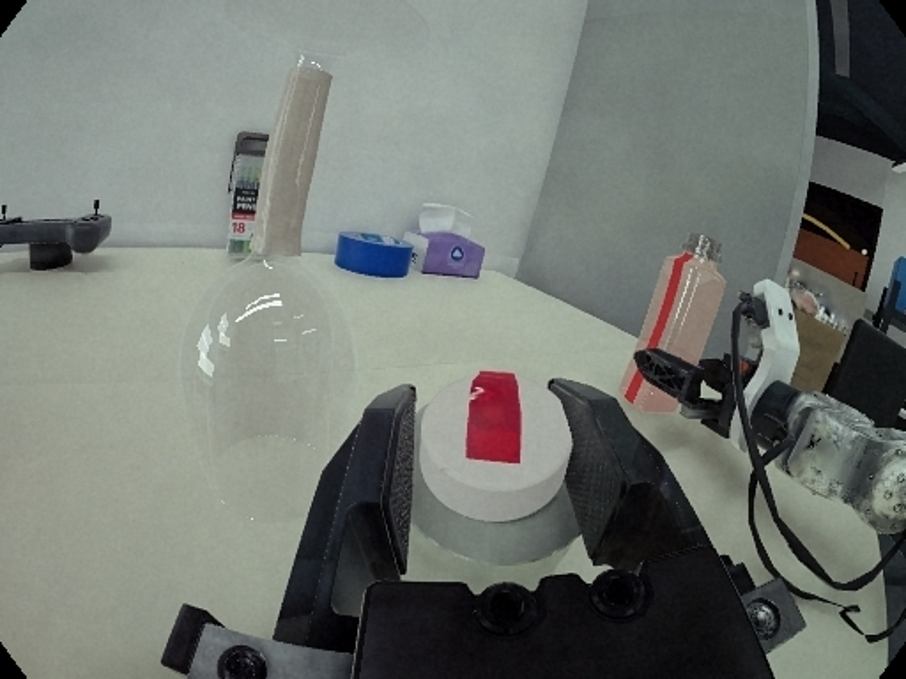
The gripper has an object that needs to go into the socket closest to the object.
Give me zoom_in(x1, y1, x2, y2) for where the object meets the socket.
zoom_in(340, 320, 650, 630)
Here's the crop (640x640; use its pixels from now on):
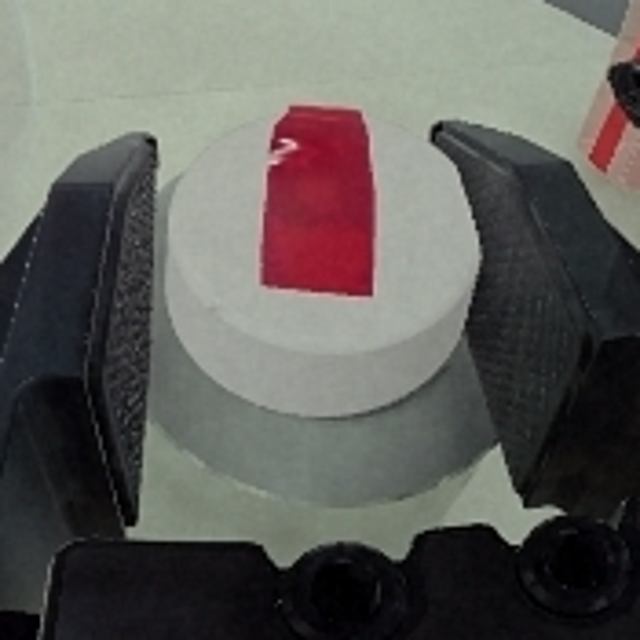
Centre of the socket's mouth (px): (332, 292)
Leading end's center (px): (319, 280)
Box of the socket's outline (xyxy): [191, 188, 466, 419]
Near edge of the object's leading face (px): (282, 413)
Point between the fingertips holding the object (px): (313, 138)
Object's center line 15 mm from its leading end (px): (328, 208)
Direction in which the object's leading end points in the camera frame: [0.01, 0.80, 0.60]
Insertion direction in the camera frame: [-0.04, 0.77, 0.63]
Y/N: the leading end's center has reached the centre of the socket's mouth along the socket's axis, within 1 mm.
No
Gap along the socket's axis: 10.8 mm
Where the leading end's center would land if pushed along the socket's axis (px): (309, 321)
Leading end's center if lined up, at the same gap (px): (343, 250)
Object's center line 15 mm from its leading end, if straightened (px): (335, 211)
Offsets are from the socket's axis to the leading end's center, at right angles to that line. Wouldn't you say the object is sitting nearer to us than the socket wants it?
Yes
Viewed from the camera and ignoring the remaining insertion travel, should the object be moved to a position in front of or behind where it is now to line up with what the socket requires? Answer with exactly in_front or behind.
behind
